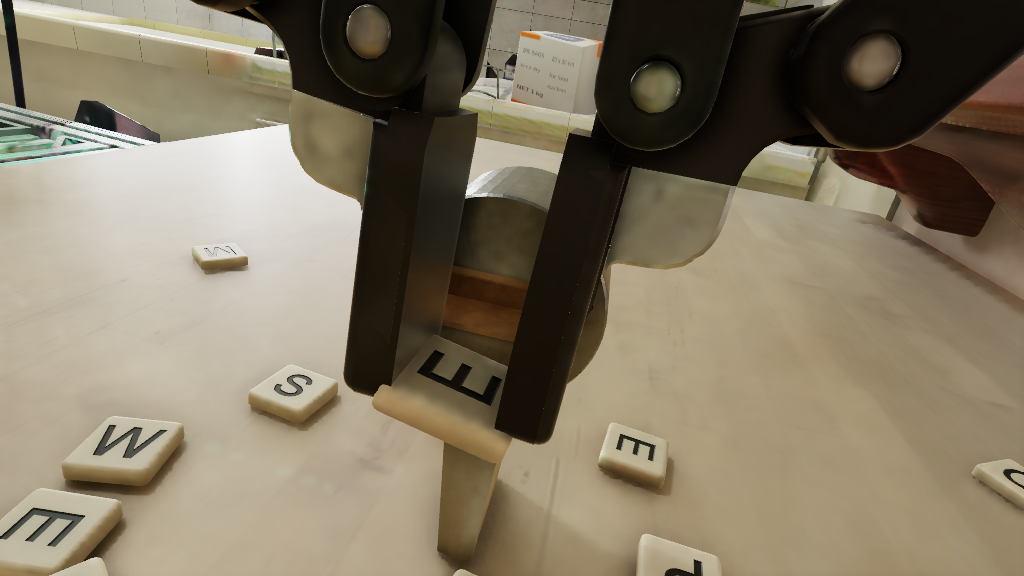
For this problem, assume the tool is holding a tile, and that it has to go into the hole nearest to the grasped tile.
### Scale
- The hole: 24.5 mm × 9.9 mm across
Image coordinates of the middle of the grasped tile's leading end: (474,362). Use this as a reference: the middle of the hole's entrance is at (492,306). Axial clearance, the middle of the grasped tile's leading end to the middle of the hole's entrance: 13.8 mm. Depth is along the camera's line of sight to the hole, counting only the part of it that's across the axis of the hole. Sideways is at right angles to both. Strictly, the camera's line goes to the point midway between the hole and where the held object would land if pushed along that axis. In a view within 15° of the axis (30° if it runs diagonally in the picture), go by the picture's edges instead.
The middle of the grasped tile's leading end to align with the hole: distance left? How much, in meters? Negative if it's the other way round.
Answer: +0.0018
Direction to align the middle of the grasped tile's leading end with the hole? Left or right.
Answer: Left
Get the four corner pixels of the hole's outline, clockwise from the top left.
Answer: (431,266), (564,296), (554,345), (426,315)
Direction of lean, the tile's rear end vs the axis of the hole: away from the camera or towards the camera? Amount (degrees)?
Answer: Towards, 4°
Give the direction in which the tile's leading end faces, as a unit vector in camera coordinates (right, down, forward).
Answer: [0.18, -0.29, 0.94]
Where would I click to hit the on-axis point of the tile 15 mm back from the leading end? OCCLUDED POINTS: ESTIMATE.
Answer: (447,408)
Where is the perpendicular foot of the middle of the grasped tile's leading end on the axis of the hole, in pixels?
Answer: (473,340)
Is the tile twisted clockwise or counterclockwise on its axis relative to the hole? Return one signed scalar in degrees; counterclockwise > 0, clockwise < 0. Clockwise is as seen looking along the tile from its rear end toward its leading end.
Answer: -12
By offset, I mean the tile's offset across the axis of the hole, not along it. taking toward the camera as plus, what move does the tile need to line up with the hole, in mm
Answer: +3.4 mm
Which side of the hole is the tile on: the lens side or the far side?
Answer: the far side
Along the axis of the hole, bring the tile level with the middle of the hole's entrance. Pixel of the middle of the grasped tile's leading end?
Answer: (493,325)
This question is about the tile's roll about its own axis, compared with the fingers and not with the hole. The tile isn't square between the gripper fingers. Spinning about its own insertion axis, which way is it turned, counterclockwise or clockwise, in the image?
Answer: clockwise
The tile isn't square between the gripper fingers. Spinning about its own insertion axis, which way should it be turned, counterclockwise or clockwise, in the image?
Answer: counterclockwise
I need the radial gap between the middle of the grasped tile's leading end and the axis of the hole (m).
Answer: 0.0039 m
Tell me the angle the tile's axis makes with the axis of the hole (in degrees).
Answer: 5°
